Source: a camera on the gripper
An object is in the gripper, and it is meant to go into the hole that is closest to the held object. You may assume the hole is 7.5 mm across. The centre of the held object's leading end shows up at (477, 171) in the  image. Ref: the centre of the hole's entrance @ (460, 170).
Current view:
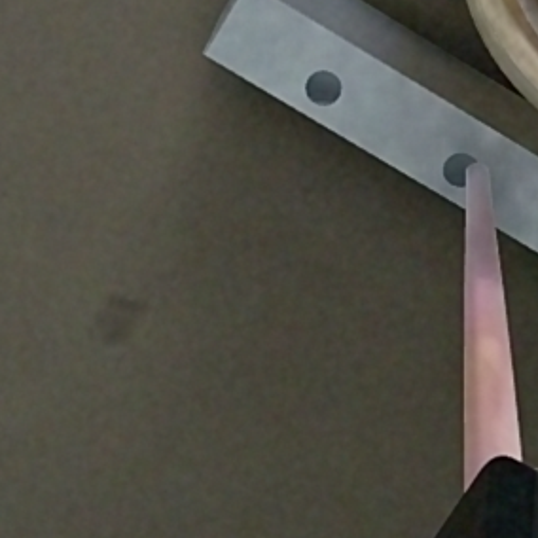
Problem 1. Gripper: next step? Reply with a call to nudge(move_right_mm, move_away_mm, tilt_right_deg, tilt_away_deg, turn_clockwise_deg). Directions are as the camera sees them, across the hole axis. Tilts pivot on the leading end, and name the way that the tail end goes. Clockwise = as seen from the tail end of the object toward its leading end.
nudge(-3.4, -0.1, 0, 4, 0)
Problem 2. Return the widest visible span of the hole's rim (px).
37 px
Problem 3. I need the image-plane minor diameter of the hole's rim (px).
34 px
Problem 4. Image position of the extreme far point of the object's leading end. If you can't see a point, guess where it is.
(478, 182)
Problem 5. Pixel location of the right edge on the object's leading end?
(488, 170)
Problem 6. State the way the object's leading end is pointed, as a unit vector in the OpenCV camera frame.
[0.05, -0.26, 0.96]
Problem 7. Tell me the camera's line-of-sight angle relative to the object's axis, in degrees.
14°
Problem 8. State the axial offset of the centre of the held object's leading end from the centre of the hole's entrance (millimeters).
1.2 mm
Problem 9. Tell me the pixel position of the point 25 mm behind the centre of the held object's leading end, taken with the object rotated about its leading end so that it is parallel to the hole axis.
(480, 211)
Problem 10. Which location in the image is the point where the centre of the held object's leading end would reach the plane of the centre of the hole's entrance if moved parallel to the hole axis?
(477, 169)
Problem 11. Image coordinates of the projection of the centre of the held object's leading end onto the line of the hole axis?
(461, 171)
